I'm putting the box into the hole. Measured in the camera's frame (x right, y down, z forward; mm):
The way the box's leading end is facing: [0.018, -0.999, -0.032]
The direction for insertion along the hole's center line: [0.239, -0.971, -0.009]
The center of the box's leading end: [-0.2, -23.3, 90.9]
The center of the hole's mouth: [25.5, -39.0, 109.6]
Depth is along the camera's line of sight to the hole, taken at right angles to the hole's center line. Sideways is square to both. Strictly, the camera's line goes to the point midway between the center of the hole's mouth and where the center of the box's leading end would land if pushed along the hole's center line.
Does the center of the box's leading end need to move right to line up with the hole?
yes

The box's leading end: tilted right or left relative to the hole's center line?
left

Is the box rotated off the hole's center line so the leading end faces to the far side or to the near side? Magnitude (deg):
2 deg to the near side

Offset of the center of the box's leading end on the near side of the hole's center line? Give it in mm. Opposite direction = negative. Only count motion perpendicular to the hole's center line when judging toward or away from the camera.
19.8
